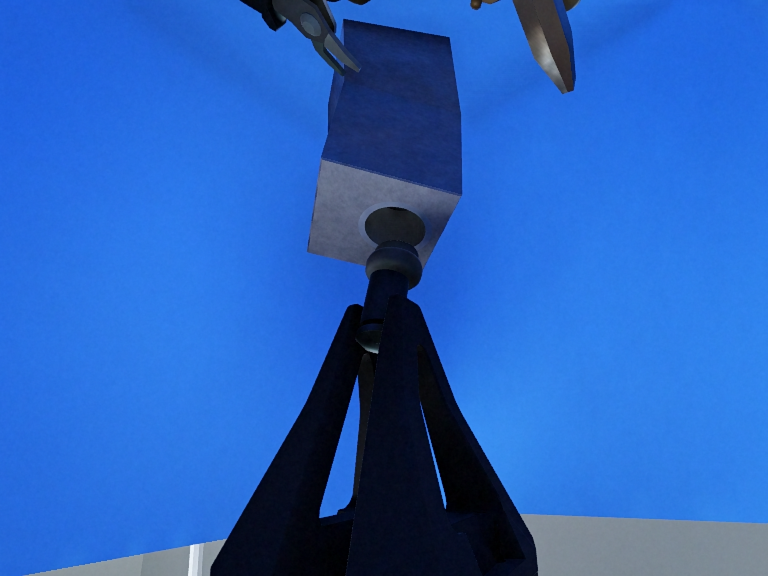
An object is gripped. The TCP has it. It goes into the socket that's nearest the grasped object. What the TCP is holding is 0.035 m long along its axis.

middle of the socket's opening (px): [395, 229]
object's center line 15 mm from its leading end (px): [391, 287]
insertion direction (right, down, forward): [0.10, -0.80, 0.59]
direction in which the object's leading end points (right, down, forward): [0.13, -0.80, 0.59]
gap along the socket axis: 8.6 mm
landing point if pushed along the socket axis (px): [398, 234]

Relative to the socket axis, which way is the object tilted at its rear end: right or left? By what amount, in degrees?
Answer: left, 1°

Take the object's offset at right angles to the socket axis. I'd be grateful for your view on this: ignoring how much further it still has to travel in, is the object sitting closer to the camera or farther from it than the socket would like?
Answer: farther

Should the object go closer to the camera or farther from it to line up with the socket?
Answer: Closer
